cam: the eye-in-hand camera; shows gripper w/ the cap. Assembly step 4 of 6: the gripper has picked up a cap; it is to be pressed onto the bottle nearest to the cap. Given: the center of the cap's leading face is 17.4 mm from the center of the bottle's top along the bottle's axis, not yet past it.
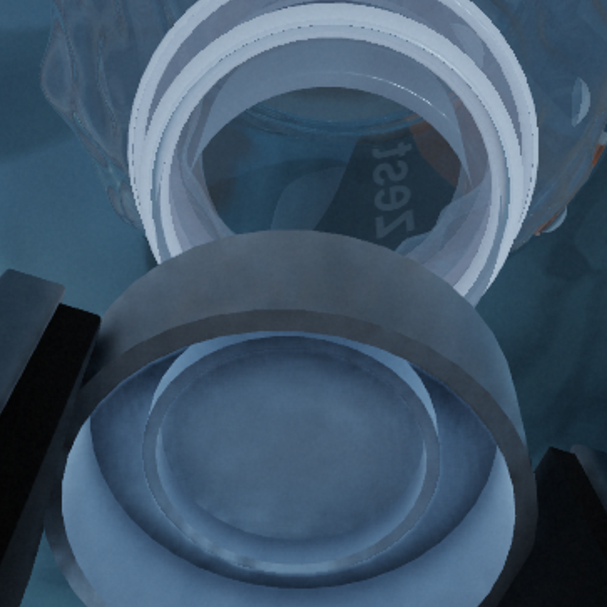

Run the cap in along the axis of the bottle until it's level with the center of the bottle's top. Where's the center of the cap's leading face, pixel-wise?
(302, 315)
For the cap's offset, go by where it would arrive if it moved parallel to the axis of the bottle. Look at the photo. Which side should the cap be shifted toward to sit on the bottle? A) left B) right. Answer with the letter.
B
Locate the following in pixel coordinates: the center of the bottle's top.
(326, 235)
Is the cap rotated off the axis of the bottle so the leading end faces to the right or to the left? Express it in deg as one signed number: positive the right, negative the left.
-1
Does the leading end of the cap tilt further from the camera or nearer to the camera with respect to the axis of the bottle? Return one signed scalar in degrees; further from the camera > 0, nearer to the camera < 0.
0
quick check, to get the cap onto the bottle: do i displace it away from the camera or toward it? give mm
toward the camera, 8.1 mm
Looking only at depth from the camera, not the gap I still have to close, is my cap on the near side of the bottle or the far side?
It's on the far side.
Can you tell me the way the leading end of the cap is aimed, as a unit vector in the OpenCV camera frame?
[0.06, -0.58, 0.81]
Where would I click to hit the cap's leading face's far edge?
(282, 584)
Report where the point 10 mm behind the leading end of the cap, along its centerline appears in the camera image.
(287, 507)
